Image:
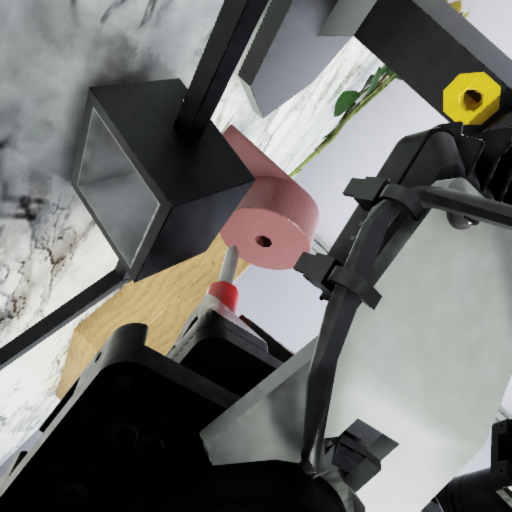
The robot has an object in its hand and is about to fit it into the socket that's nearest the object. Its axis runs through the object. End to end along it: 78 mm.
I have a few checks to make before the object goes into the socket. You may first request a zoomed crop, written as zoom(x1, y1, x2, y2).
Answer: zoom(170, 200, 270, 300)
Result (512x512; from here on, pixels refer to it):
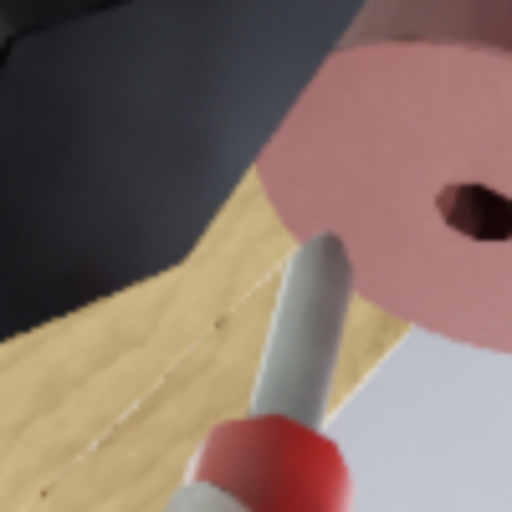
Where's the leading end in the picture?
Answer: (327, 242)
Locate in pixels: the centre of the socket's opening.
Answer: (478, 212)
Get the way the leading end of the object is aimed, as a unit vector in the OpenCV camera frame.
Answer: [0.11, -0.63, 0.77]
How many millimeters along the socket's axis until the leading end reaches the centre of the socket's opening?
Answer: 10 mm
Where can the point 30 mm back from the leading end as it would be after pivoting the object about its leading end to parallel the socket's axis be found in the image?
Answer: (230, 467)
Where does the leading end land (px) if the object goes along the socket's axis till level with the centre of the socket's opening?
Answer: (358, 171)
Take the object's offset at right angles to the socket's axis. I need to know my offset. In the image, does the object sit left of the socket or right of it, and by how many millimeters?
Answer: Left of it, 14 mm
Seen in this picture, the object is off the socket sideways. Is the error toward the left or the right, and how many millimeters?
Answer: Toward the left, 14 mm
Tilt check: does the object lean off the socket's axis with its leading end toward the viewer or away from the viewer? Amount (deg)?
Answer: Away, 16.9 deg
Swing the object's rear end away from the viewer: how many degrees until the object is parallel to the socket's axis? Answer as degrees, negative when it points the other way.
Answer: +16.9
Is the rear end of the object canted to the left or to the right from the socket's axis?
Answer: Right
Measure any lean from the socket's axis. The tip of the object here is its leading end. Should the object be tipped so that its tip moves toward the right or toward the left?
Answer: Its tip should move toward the right.
